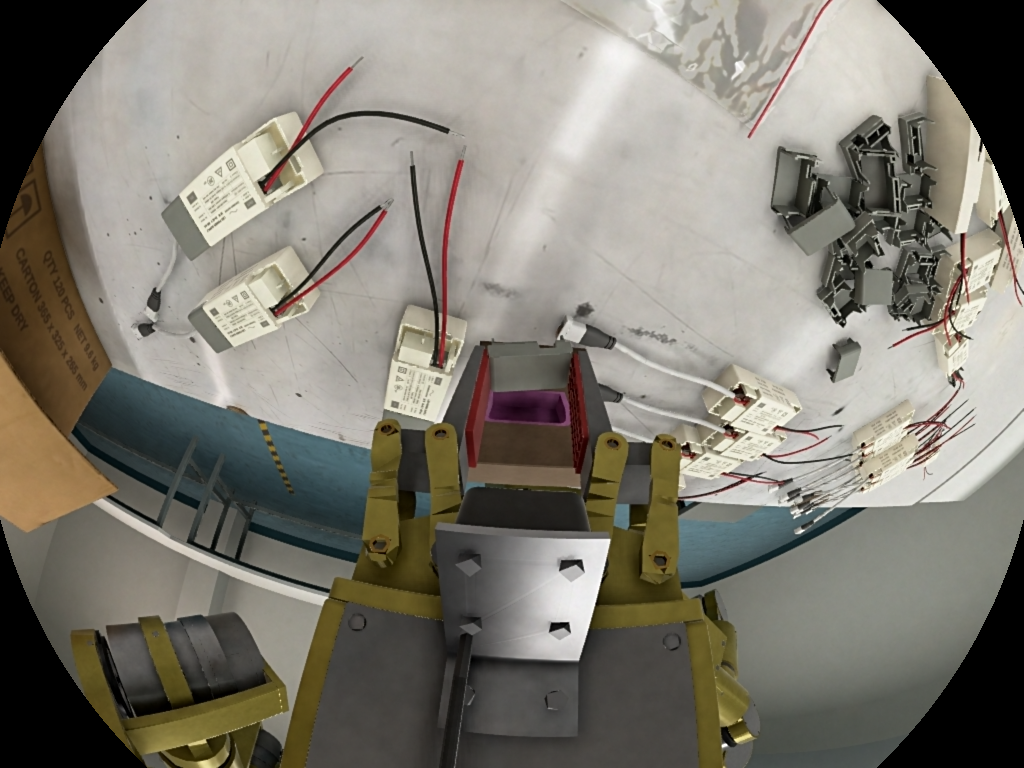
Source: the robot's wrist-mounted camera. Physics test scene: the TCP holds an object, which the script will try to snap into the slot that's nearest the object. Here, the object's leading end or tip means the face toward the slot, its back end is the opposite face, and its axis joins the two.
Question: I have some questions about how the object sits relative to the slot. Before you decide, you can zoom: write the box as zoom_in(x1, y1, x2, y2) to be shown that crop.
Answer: zoom_in(450, 320, 600, 470)
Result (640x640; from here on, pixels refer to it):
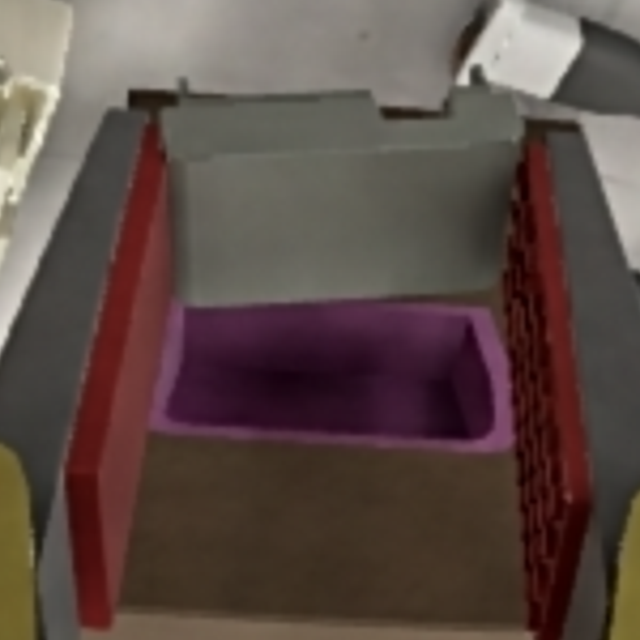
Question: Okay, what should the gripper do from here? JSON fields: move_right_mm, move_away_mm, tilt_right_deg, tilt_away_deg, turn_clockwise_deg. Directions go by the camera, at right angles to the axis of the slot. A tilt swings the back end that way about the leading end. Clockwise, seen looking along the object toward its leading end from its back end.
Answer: {"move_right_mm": 2.1, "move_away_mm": -0.1, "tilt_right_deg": 4, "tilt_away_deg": 1, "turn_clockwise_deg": 6}
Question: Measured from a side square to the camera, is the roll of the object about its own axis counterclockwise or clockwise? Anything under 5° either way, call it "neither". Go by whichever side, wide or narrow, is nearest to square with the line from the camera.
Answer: Counterclockwise
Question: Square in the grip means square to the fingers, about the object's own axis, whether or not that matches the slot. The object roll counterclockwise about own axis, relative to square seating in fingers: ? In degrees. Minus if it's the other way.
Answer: 8
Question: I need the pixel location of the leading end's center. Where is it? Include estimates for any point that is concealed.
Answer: (331, 247)
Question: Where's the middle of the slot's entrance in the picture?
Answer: (328, 367)
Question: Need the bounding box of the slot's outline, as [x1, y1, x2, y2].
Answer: [158, 298, 494, 440]
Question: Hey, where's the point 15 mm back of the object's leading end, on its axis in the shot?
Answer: (335, 160)
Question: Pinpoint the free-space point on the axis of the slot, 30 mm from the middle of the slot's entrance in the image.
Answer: (354, 211)
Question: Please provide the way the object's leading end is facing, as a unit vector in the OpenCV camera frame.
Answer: [0.00, 0.66, 0.75]
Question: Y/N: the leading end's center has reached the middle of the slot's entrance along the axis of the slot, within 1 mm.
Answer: No
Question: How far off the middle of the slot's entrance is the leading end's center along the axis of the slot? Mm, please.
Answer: 23.1 mm
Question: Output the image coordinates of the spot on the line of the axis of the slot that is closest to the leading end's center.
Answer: (348, 251)
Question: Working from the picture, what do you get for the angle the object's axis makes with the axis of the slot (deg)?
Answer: 4
